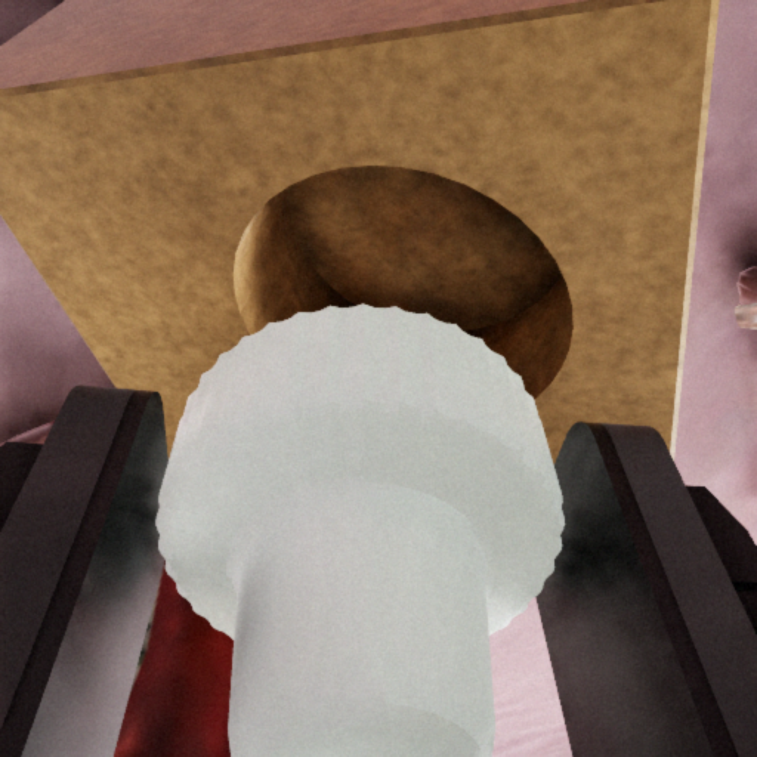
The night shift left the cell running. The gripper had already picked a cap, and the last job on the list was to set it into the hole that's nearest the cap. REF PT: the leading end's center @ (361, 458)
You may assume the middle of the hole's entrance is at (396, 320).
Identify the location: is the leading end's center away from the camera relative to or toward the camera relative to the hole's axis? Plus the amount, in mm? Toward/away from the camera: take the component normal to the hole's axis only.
Away, 5.4 mm
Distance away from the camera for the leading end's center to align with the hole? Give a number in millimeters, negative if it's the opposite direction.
-5.4
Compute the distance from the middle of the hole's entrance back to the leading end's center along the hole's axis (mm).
17.1 mm
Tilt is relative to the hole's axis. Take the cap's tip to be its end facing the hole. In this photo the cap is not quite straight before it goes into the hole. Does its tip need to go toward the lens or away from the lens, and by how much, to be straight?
Toward the lens, 15°
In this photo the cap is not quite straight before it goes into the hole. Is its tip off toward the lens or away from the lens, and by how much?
Away from the lens, 15°
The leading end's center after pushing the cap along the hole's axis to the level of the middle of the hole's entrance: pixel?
(393, 352)
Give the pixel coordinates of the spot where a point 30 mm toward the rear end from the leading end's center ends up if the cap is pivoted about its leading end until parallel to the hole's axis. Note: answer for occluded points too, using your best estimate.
(274, 743)
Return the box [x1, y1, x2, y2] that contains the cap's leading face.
[179, 301, 541, 576]
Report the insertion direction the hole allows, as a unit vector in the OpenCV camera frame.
[0.22, -0.71, 0.67]
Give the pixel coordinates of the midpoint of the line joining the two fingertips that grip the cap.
(363, 511)
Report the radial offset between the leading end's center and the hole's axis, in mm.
5.4 mm
